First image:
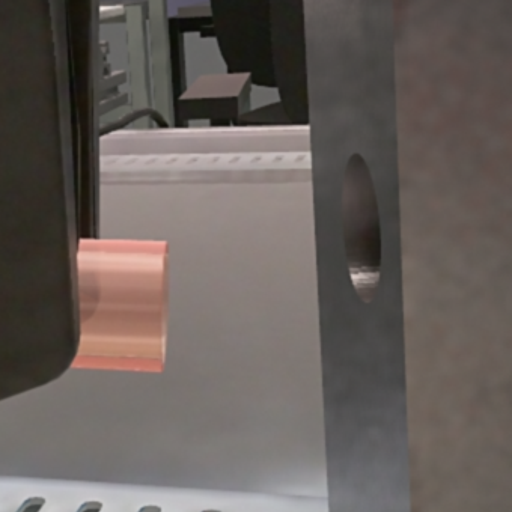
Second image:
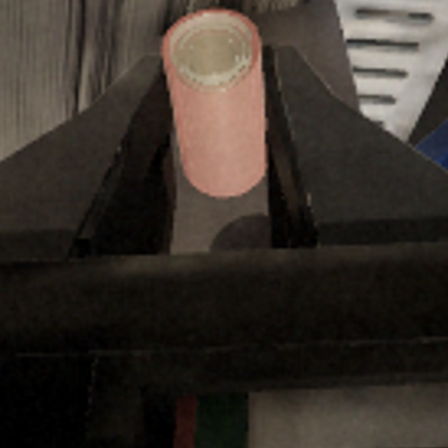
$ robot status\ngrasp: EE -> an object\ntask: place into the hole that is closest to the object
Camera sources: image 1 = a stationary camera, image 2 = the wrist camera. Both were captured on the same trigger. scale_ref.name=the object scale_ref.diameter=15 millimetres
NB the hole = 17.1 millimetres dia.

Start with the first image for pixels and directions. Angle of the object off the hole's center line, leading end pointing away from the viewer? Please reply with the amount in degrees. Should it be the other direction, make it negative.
-6
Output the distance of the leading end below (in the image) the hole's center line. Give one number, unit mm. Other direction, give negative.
+7.0
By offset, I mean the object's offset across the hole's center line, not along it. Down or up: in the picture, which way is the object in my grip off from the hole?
down
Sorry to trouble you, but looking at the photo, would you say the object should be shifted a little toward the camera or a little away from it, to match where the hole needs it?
toward
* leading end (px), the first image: [165, 306]
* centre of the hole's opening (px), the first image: [360, 228]
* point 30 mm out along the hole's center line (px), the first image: [97, 250]
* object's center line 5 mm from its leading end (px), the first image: [121, 305]
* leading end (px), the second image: [225, 157]
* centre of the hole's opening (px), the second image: [253, 256]
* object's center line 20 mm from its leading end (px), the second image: [217, 99]
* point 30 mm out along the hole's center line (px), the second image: [220, 171]
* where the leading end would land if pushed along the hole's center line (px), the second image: [249, 221]
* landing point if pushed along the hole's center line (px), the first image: [362, 289]
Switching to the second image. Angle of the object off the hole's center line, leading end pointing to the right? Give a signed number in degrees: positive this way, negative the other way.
-6
